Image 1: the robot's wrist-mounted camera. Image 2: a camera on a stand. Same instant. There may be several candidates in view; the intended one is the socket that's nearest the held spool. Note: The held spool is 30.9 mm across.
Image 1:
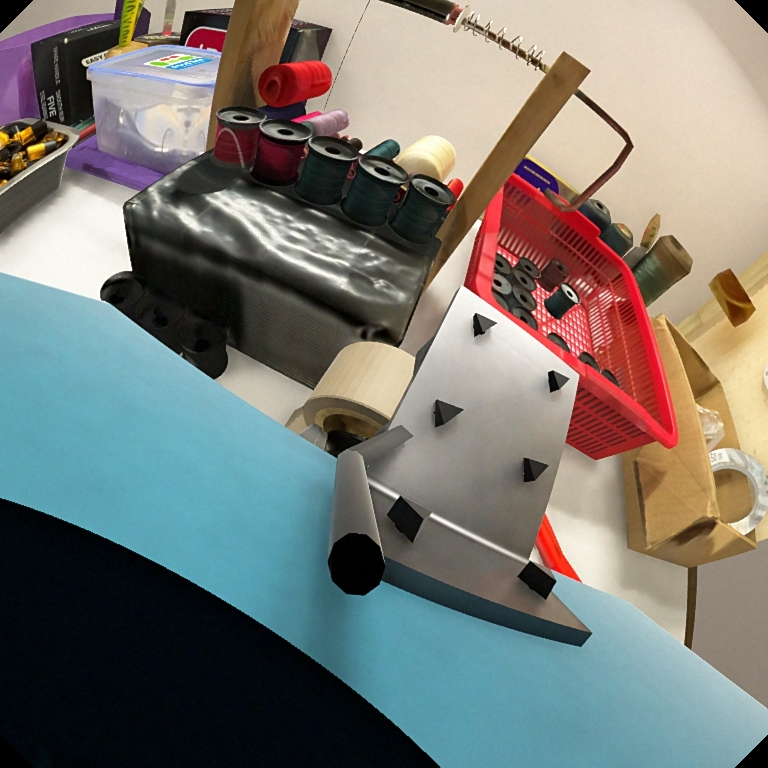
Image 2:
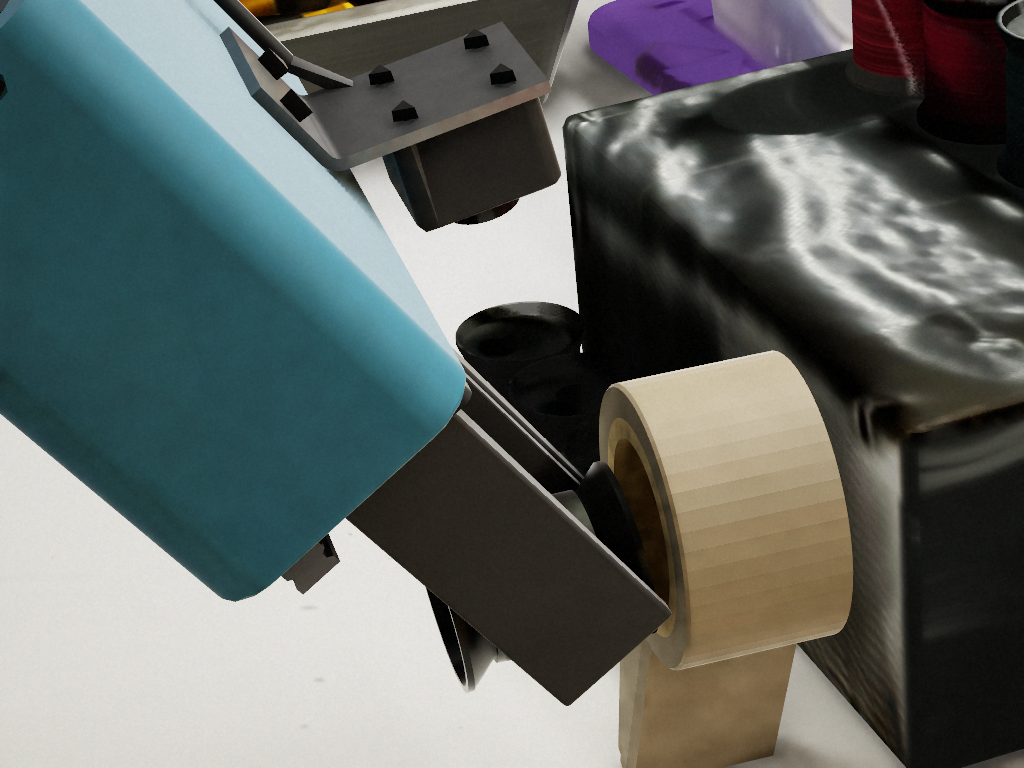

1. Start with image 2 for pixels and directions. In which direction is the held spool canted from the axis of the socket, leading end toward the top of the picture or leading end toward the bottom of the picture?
up
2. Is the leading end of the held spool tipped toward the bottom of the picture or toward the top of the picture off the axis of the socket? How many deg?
up, 5°
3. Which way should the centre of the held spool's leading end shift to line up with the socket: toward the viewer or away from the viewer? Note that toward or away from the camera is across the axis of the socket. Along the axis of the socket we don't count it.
away
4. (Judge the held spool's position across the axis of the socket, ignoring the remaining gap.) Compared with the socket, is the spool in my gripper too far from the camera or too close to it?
It's too close to the camera.
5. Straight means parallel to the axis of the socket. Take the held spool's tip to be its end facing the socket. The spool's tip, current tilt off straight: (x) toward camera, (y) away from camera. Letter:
x
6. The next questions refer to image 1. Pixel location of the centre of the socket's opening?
[358, 440]
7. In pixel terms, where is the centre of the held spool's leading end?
[361, 453]
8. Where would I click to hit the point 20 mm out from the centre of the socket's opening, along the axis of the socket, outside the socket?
[336, 483]
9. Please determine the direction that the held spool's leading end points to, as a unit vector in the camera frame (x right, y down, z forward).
[0.41, -0.76, 0.51]
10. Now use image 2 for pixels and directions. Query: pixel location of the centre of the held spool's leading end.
[627, 546]
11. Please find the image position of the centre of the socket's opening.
[641, 527]
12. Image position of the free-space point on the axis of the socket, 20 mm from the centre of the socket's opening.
[530, 551]
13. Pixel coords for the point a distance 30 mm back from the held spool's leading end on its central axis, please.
[461, 598]
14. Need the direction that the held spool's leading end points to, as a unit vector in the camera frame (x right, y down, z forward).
[0.95, -0.29, 0.14]
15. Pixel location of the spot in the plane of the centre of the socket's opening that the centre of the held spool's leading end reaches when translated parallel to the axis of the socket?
[647, 542]
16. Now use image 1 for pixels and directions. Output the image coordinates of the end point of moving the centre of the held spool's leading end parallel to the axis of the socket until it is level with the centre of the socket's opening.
[365, 445]
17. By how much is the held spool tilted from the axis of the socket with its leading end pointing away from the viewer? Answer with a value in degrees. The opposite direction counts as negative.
-6
